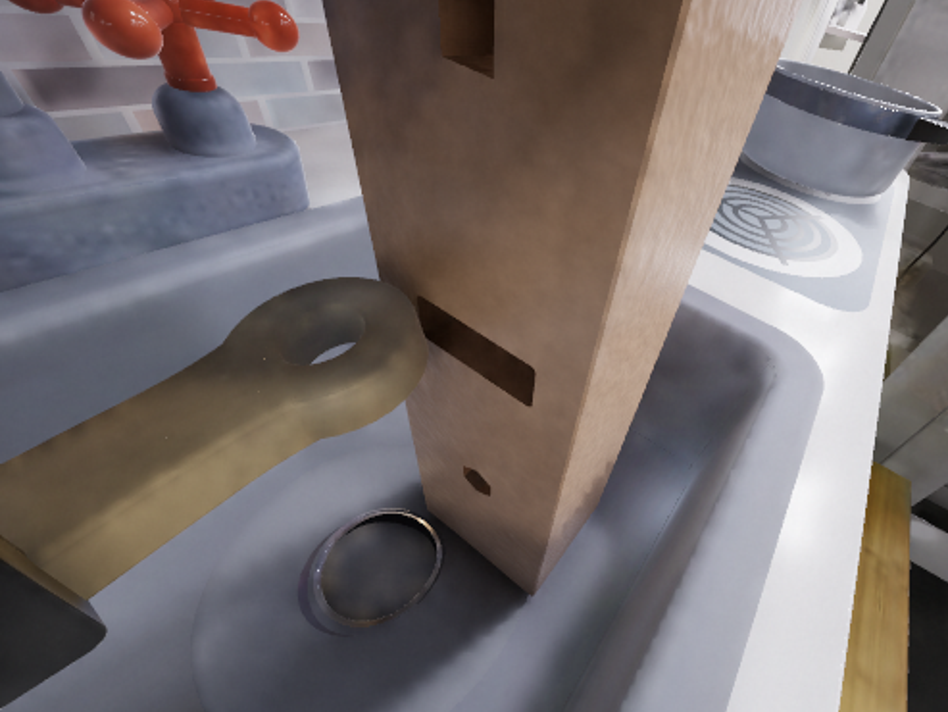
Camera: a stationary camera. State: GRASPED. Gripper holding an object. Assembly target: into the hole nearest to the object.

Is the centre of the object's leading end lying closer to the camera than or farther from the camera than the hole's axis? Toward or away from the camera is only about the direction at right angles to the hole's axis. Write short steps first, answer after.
Leading end at [405, 306], hole at [473, 351]
Gap along the axis ≈ 2.1 mm
Pushed straight in, it lands at [415, 301]
Its miss has a component of 19.5 px farther from the camera
Scale that way ≈ 2.63 px/mm
Offset = 19.5 / 2.63 = 7.4 mm
So: farther
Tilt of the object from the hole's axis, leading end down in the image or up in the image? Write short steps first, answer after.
Leading end at [405, 306]
30 mm back along its center line: [230, 415]
If it were straight, that would be at [218, 401]
The difference has a component of 16.6 px down in the image
At about 7.64 px/mm, that's 16.6 / 7.64 = 2.2 mm
Its back end leans asin(2.2 / 30) = 4° that way, so its leading end points up in the image
So: up
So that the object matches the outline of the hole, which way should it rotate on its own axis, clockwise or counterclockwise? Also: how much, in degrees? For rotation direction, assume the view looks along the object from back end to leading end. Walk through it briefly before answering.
Across its leading end, its midline runs from [396, 285] to [412, 325]
Matched to the hole, that would run from [398, 286] to [411, 324]
So it's rolled about 4° counterclockwise
So: clockwise, 4°
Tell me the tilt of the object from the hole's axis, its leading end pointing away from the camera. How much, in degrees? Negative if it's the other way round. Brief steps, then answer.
If it were straight, the object would be seen about 64° from end-on
It's seen about 71° from end-on
Its back end leans 71 - 64 = 7° farther from the camera, so its leading end points closer to the camera
So: -7
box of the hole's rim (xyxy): [415, 292, 536, 409]
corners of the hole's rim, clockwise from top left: [415, 292], [536, 369], [531, 409], [421, 335]
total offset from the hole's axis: 15.2 mm
